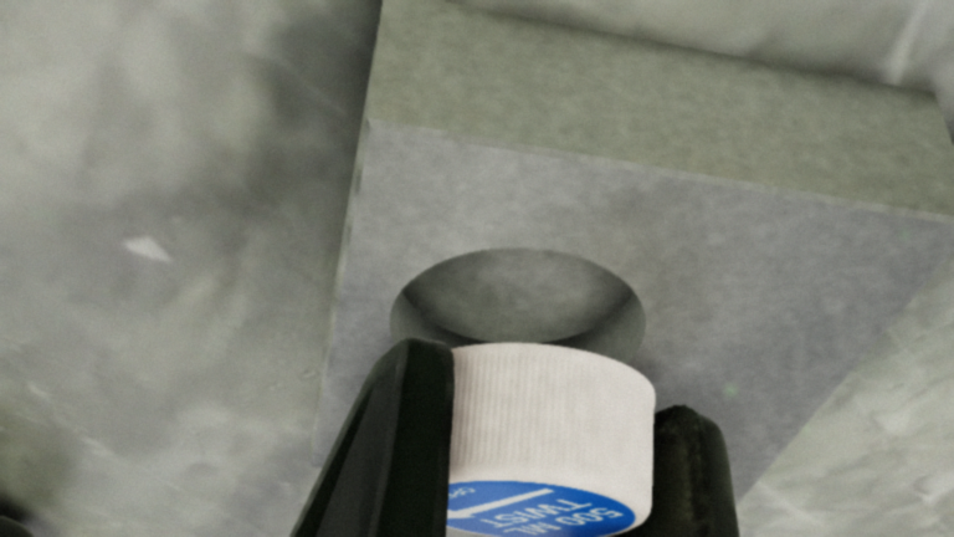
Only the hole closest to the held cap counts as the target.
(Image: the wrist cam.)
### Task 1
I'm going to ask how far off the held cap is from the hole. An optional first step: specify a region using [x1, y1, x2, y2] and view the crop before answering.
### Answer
[400, 97, 840, 537]
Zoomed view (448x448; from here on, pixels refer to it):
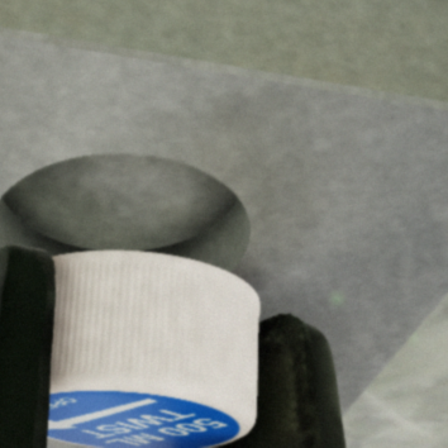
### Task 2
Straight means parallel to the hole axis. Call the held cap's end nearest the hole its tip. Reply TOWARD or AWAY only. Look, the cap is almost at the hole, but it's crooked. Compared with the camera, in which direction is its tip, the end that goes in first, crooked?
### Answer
TOWARD
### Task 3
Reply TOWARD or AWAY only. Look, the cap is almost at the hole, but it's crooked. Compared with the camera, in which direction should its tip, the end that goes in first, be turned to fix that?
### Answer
AWAY
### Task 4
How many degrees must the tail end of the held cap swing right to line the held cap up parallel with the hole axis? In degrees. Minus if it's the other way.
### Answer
3.4
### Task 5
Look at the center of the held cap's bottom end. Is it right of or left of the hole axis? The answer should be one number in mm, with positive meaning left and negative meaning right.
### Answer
-1.5
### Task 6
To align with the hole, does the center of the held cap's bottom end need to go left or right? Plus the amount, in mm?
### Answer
1.5 mm left
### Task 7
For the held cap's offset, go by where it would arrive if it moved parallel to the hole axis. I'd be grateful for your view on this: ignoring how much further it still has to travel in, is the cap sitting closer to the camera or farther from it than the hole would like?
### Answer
farther
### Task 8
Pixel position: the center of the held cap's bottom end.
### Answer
(132, 299)
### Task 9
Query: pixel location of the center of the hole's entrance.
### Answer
(119, 237)
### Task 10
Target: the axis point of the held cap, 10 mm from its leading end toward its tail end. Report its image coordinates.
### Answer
(127, 381)
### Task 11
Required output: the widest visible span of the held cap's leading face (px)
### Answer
254
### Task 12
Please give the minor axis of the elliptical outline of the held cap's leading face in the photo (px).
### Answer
89
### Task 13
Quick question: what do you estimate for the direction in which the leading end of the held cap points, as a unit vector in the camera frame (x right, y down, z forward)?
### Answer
[0.08, -0.89, 0.45]
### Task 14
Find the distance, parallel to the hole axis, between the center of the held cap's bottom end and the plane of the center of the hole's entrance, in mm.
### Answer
7.0 mm
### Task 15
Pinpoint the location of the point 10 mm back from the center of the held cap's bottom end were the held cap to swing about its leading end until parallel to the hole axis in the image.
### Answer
(132, 374)
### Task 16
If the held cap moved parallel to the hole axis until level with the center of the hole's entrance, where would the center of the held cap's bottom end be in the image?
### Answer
(132, 250)
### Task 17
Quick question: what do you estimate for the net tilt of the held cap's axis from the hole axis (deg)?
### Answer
12.8
